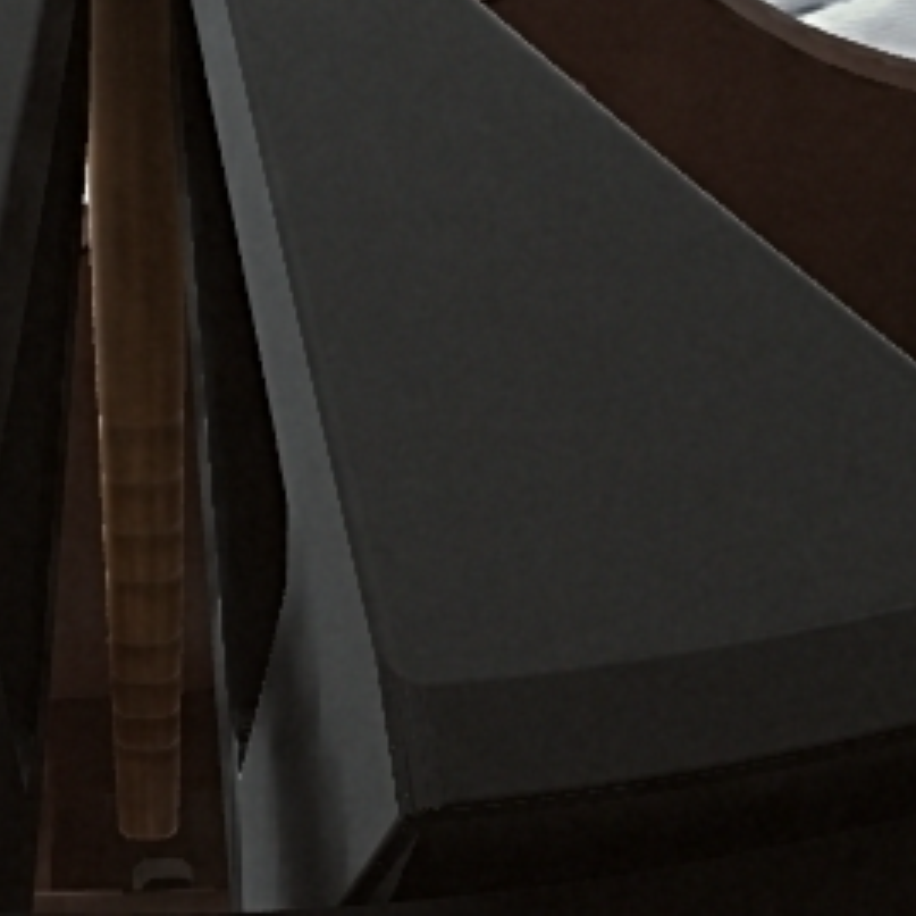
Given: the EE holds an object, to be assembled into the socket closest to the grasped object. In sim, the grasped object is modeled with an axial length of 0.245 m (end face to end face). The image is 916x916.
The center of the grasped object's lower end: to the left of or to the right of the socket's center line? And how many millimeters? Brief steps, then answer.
Leading end at (148, 816), socket at (162, 883)
Gap along the axis ≈ 34.7 mm
Pushed straight in, it lands at (166, 872)
Its miss has a component of 3.9 px to the right
Scale that way ≈ 7.55 px/mm
Offset = 3.9 / 7.55 = 0.5 mm
Answer: right, 0.5 mm

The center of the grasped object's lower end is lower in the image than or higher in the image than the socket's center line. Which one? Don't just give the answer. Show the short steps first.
Leading end at (148, 816), socket at (162, 883)
Gap along the axis ≈ 34.7 mm
Pushed straight in, it lands at (166, 872)
Its miss has a component of 10.3 px toward the top of the picture
Scale that way ≈ 6.29 px/mm
Offset = 10.3 / 6.29 = 1.6 mm
Answer: higher

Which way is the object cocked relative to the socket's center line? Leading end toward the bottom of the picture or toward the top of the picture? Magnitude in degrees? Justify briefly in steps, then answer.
Leading end at (148, 816)
50 mm back along its center line: (144, 643)
If it were straight, that would be at (112, 701)
The difference has a component of 58.2 px toward the top of the picture
At about 8.58 px/mm, that's 58.2 / 8.58 = 6.8 mm
Its tail end leans asin(6.8 / 50) = 8° that way, so its leading end points toward the bottom of the picture
Answer: down, 8 deg

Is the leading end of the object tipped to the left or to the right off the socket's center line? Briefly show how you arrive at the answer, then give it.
Leading end at (148, 816)
50 mm back along its center line: (144, 643)
If it were straight, that would be at (112, 701)
The difference has a component of 33.4 px to the right
At about 10.25 px/mm, that's 33.4 / 10.25 = 3.3 mm
Its tail end leans asin(3.3 / 50) = 4° that way, so its leading end points to the left
Answer: left
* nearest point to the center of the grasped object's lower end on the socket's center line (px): (144, 828)
